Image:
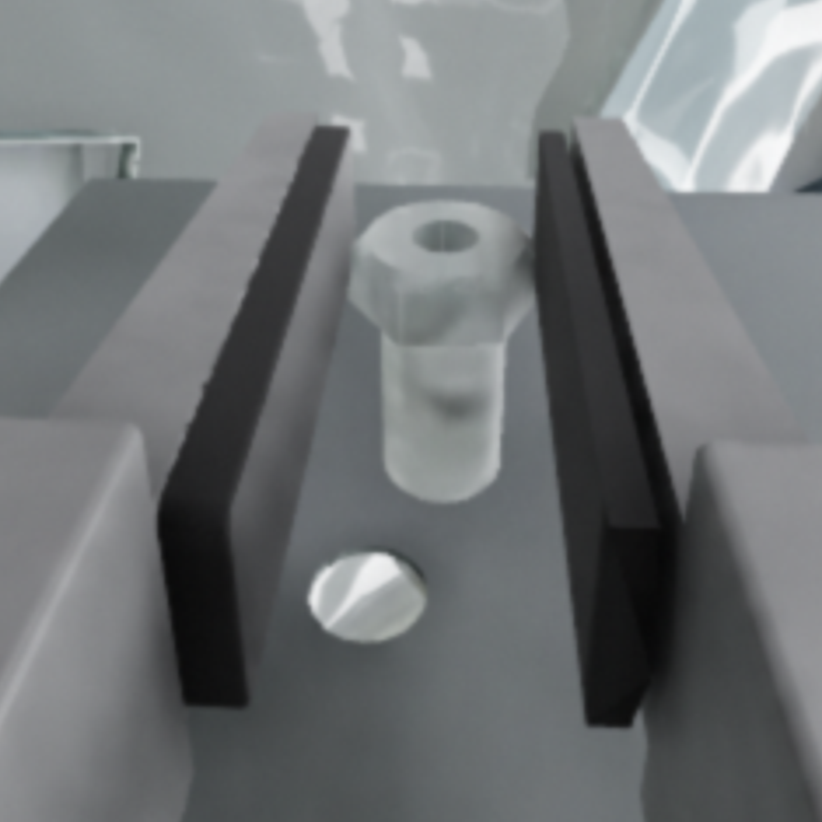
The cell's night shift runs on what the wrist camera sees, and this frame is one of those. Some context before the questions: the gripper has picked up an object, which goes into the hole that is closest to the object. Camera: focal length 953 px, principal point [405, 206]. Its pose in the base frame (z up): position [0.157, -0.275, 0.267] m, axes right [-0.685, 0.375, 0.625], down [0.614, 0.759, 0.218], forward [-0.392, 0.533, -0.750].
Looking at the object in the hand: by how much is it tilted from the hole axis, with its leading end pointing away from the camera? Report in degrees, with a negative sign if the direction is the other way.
0

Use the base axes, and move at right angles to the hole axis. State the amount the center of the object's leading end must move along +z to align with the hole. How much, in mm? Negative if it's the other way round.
-1

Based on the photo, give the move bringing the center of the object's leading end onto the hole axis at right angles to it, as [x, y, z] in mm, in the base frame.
[8.0, -3.3, -0.7]

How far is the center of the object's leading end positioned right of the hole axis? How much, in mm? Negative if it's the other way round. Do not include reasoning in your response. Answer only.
7

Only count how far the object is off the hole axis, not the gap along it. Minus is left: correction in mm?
-7 mm

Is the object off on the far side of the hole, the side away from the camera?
Yes

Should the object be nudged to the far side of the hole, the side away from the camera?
No
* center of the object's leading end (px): [441, 465]
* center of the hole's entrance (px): [368, 592]
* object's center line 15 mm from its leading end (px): [443, 335]
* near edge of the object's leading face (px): [444, 507]
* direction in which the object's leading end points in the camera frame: [0.00, 0.89, 0.45]
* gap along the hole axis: 11 mm
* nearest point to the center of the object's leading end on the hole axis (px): [365, 503]
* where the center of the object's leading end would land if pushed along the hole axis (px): [440, 552]
